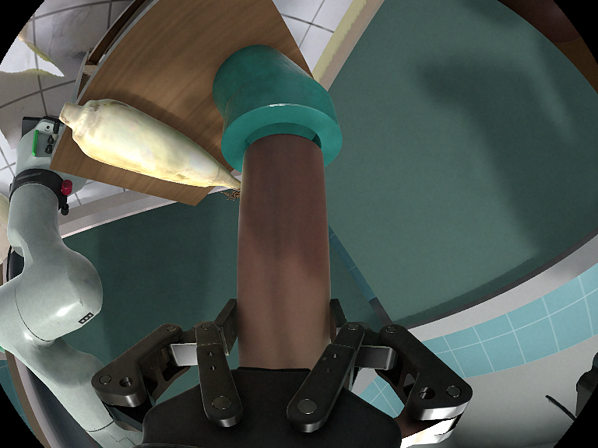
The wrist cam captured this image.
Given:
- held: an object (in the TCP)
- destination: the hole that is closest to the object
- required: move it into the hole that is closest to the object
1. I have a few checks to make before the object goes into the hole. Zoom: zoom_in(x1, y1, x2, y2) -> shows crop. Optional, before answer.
zoom_in(120, 60, 460, 400)
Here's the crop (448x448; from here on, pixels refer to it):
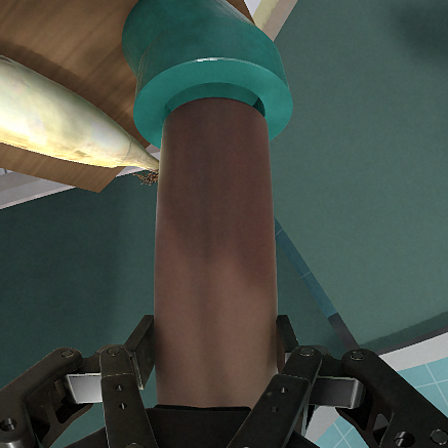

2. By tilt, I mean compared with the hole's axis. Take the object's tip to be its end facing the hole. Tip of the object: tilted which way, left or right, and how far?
4° to the right

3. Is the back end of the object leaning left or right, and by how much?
Left, 4°

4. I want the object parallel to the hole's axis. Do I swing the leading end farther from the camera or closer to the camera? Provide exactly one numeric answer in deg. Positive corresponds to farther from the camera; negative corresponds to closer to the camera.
5
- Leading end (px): [215, 126]
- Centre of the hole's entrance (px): [213, 118]
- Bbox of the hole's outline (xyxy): [161, 82, 265, 146]
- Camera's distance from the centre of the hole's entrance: 19.4 cm
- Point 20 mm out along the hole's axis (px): [215, 145]
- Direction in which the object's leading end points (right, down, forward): [-0.02, -0.97, 0.26]
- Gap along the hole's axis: 5.8 mm
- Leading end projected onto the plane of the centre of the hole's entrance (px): [214, 118]
